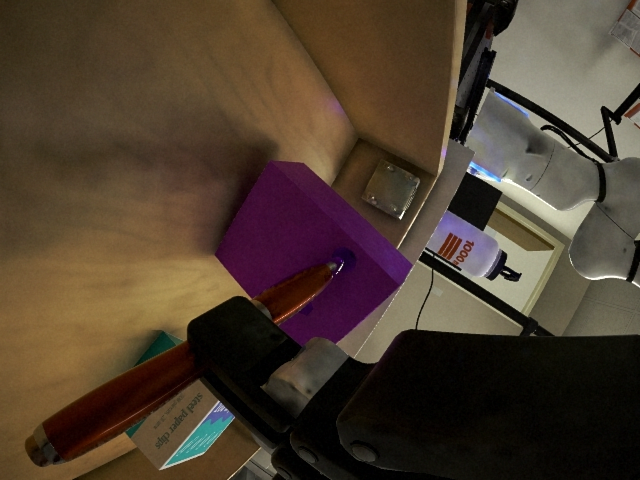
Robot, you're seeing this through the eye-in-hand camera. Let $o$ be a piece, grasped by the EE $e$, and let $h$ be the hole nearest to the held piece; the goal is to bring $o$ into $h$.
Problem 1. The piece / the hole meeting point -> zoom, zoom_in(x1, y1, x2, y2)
zoom_in(260, 210, 370, 320)
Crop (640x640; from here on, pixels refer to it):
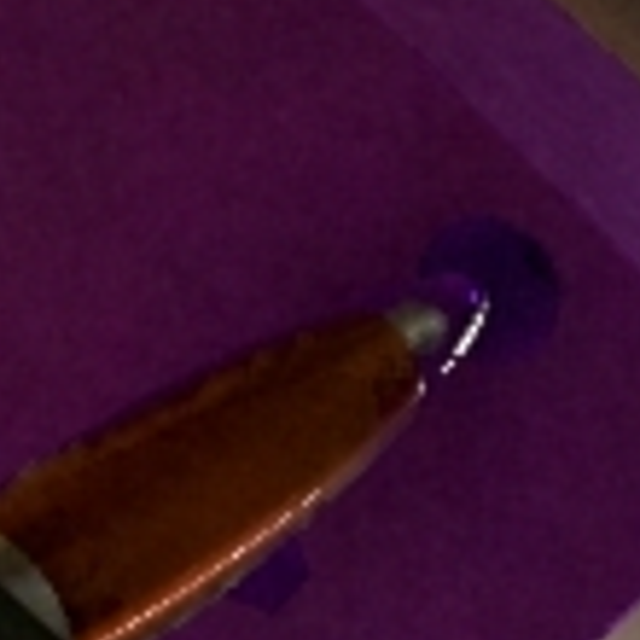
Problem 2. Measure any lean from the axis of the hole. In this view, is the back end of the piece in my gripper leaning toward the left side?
Yes
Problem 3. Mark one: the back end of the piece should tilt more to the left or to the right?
right
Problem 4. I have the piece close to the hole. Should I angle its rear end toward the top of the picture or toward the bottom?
Top
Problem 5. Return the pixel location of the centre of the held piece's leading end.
[469, 297]
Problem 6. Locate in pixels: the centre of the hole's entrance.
[486, 292]
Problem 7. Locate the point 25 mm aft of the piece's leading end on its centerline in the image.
[284, 421]
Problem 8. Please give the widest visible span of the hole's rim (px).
155
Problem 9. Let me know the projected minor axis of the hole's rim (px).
137
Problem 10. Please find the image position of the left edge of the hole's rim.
[415, 283]
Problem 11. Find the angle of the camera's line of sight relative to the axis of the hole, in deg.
27
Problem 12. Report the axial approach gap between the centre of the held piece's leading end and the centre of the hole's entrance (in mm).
2.1
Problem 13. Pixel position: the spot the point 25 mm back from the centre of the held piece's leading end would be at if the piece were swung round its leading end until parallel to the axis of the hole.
[324, 389]
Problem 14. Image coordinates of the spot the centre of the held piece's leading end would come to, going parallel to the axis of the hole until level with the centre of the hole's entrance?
[478, 291]
